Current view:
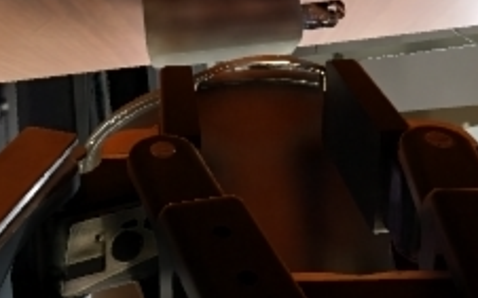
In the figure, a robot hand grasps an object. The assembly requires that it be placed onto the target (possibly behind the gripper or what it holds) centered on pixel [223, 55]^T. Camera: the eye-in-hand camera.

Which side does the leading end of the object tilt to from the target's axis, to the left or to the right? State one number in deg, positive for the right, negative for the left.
-1
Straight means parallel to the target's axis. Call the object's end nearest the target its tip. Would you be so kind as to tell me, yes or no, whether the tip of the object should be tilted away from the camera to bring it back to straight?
No
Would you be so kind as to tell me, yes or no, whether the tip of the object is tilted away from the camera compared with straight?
Yes
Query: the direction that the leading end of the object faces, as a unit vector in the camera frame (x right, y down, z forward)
[-0.03, -0.75, 0.66]
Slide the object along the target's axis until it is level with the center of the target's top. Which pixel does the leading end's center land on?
[222, 53]
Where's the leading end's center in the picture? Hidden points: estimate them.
[236, 163]
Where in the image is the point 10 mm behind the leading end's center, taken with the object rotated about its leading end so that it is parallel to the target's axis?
[240, 197]
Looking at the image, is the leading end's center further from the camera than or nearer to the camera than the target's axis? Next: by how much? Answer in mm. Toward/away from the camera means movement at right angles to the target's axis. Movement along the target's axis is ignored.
Unclear from this view: probably between 7 mm nearer and 11 mm further. I'd look again from closer, or from another side.
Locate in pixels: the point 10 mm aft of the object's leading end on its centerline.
[241, 193]
